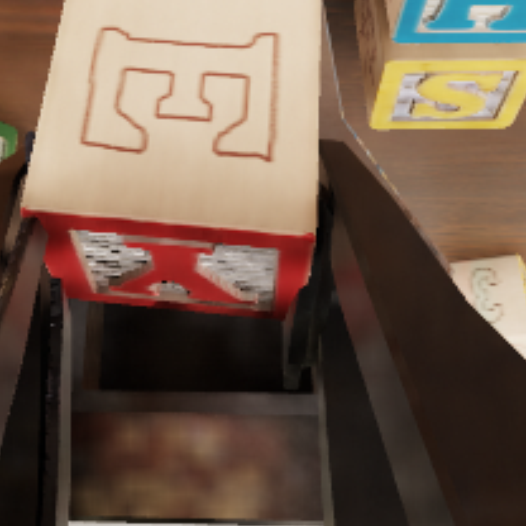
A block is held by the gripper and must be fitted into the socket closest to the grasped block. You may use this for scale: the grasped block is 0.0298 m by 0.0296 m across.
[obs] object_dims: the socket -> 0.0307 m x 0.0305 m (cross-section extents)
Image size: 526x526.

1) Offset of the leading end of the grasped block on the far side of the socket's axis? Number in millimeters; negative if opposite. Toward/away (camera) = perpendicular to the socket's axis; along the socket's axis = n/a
6.5

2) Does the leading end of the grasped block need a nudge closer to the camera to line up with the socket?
yes

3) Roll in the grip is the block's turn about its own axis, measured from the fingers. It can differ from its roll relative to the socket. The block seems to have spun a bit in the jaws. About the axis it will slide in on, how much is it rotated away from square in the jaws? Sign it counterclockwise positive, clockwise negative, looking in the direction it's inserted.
-5.5°

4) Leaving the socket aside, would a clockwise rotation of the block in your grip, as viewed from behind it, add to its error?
Yes

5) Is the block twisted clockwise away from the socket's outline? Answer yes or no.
Yes

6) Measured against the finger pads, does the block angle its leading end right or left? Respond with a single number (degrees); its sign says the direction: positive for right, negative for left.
2.0
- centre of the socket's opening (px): [202, 267]
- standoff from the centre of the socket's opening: 10.0 mm
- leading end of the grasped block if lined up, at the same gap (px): [200, 242]
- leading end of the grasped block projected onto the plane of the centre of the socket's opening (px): [193, 219]
